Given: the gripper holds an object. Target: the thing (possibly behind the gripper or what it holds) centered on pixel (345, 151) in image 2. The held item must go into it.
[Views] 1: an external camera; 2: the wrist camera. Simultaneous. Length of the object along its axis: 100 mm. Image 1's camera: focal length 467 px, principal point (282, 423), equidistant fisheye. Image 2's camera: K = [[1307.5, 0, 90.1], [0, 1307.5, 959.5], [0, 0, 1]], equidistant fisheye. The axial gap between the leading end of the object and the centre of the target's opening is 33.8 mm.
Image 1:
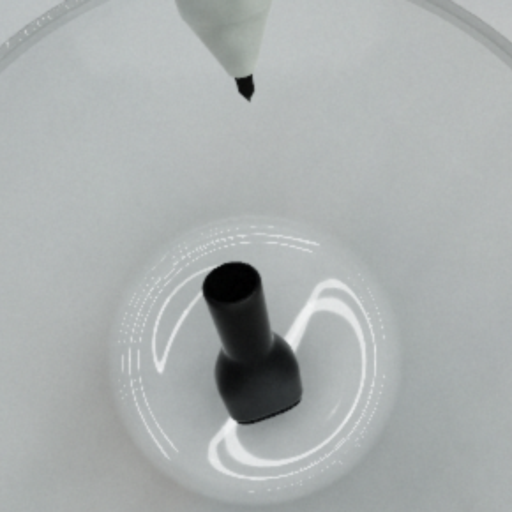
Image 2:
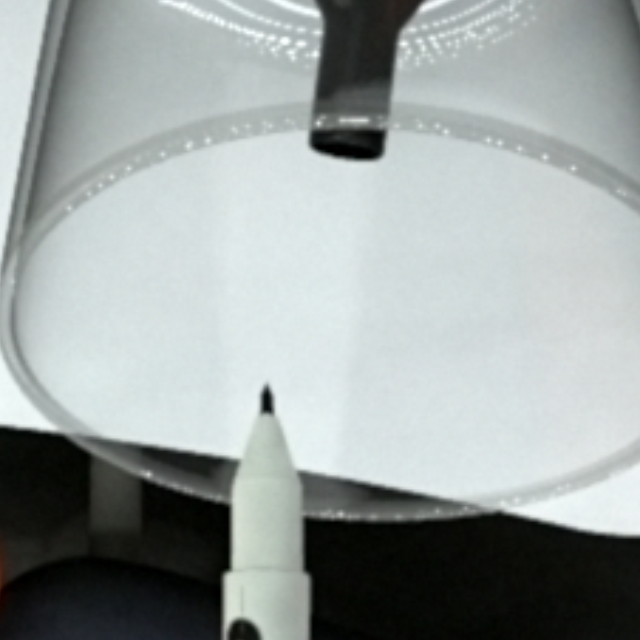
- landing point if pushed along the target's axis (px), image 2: (298, 133)
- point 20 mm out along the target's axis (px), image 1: (203, 191)
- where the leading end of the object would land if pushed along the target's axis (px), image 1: (281, 287)
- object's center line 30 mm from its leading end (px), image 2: (267, 608)
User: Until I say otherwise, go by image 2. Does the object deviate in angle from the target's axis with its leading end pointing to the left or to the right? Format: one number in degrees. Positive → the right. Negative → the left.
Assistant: -8
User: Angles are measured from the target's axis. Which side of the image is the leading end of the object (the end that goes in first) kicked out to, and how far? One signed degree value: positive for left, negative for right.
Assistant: 8°
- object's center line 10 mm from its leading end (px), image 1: (233, 34)
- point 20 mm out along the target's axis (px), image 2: (328, 291)
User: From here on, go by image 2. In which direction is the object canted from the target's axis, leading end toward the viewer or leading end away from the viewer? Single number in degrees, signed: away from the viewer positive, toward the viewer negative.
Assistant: +13
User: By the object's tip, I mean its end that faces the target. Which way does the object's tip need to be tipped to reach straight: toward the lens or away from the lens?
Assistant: Toward the lens, by 13°.
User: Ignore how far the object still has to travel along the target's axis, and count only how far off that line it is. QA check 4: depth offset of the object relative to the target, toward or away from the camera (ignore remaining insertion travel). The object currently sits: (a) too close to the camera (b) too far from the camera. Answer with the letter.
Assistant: a
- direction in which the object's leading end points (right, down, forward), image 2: [0.01, -0.99, -0.15]
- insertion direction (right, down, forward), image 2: [0.11, -0.92, -0.38]
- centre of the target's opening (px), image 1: (230, 282)
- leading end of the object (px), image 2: (266, 380)
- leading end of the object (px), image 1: (249, 102)
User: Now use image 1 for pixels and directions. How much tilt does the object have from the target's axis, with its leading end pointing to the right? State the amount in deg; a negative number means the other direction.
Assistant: +3
